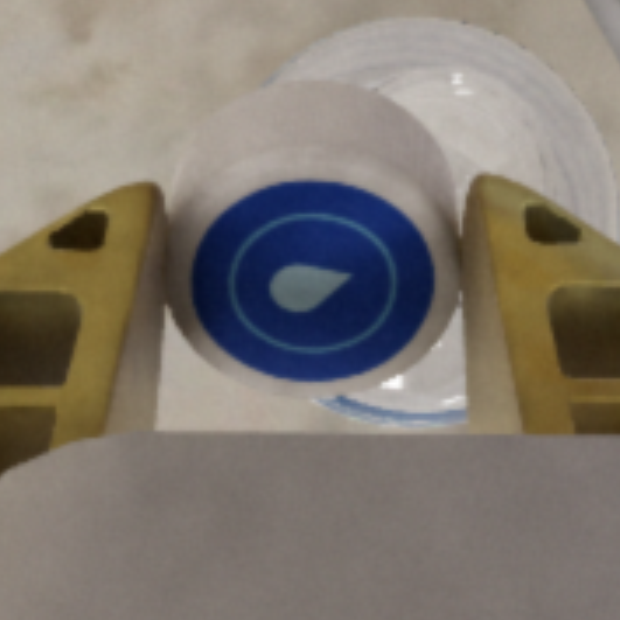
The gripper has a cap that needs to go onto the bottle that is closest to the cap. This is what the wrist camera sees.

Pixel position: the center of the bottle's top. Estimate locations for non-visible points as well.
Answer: (446, 175)
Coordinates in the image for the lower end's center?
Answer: (313, 207)
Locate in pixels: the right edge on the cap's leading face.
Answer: (455, 208)
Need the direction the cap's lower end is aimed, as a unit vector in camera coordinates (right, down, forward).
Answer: [-0.05, -0.52, 0.86]
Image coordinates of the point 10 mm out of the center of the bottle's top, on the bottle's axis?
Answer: (454, 163)
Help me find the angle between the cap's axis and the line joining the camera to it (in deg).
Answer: 30.8 degrees
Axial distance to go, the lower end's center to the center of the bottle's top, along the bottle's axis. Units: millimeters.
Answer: Hard to tell when looking along the axis: about 8 to 26 mm. A side view would settle it.
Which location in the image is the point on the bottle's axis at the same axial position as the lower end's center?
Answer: (456, 161)
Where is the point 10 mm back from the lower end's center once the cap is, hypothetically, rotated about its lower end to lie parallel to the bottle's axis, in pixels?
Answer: (313, 196)
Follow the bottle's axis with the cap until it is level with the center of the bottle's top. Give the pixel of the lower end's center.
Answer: (314, 218)
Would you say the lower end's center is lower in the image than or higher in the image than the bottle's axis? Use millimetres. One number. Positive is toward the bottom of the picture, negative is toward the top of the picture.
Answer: 5.1
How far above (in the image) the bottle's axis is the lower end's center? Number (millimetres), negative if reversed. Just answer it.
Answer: -5.1
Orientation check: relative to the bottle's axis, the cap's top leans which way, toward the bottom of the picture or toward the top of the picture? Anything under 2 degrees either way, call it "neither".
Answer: down
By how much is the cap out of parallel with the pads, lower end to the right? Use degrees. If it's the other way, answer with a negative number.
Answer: -0.2
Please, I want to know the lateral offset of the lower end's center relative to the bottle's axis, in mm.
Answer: 16.4 mm
